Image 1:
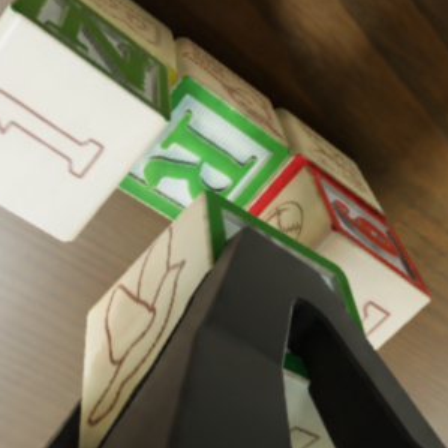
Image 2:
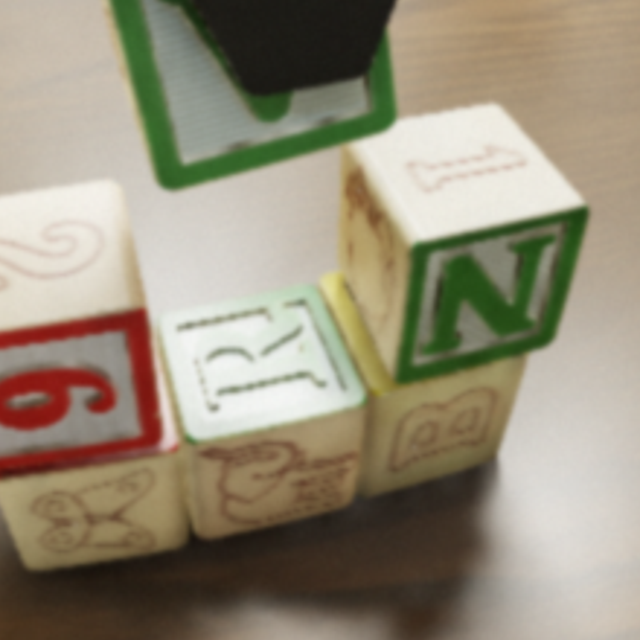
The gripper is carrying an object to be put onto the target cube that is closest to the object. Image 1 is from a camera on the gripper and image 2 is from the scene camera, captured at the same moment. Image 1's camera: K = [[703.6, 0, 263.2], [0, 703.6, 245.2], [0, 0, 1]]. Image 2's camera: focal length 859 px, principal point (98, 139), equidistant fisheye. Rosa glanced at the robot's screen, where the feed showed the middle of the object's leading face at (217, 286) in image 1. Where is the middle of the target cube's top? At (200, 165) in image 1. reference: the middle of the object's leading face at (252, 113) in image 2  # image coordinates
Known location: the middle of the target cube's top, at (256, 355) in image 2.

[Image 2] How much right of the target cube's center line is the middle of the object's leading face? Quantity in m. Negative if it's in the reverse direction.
0.000
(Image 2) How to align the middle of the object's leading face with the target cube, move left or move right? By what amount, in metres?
0.000 m
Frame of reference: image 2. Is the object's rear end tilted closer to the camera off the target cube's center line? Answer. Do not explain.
No
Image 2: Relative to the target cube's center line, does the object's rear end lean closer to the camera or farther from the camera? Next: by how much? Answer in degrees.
6° farther
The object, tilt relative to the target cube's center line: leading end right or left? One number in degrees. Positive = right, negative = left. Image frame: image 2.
8
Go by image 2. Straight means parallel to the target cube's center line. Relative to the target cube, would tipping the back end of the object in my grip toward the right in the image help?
Yes
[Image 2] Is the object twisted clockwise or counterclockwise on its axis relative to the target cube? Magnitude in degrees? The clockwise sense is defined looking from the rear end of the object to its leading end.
1° clockwise
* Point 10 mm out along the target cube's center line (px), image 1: (202, 186)
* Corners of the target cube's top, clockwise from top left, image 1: (185, 70), (296, 151), (212, 247), (102, 180)
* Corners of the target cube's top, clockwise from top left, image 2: (151, 311), (315, 277), (374, 402), (185, 445)
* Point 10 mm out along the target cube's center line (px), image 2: (256, 312)
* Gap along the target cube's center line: 0.047 m
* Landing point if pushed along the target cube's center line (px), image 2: (258, 356)
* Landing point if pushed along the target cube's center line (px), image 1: (200, 163)
